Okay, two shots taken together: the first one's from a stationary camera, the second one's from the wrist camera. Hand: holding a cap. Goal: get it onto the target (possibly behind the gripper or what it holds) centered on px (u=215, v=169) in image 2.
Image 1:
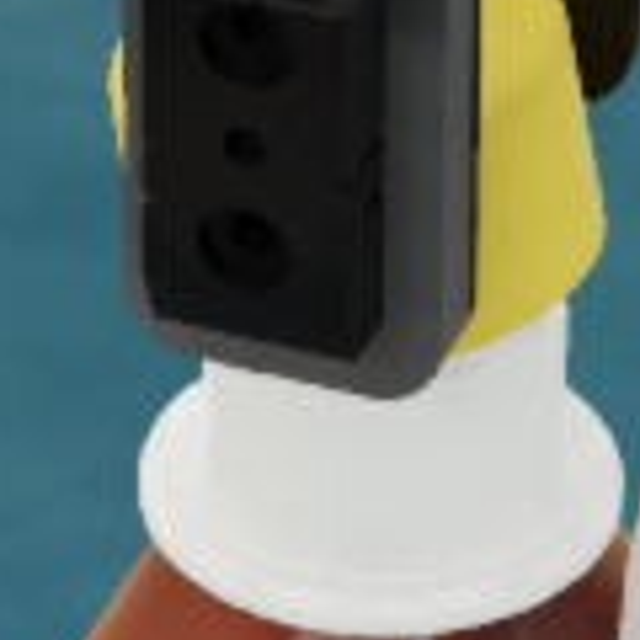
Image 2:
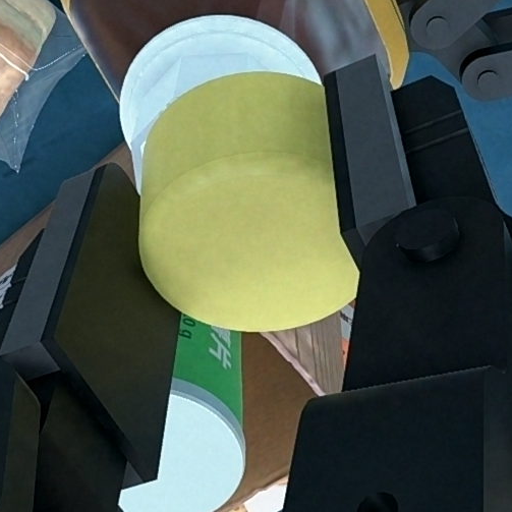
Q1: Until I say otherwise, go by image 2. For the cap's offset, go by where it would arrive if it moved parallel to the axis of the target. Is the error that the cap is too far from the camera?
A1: No

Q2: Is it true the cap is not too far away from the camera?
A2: Yes

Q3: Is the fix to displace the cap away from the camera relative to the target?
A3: Yes

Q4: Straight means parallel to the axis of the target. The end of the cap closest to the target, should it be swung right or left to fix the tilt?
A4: It should be swung right.

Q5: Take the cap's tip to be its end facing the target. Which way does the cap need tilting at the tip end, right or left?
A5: Right

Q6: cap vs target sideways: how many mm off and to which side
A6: 5.6 mm, right

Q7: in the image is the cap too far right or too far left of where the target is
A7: too far right

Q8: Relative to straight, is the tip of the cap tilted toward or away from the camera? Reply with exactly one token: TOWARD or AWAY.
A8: TOWARD

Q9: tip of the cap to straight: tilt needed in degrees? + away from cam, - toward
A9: +10°
